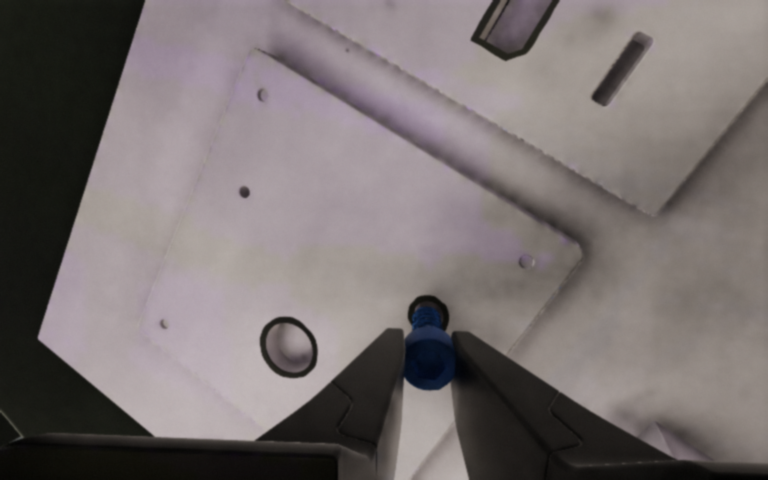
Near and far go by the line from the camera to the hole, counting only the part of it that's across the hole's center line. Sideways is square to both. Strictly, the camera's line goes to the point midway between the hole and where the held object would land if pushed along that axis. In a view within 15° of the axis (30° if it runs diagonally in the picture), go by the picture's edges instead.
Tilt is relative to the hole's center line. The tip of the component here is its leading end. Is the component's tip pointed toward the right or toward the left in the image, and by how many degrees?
Toward the left, 12°
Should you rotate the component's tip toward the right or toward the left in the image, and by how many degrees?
Toward the right, 12°
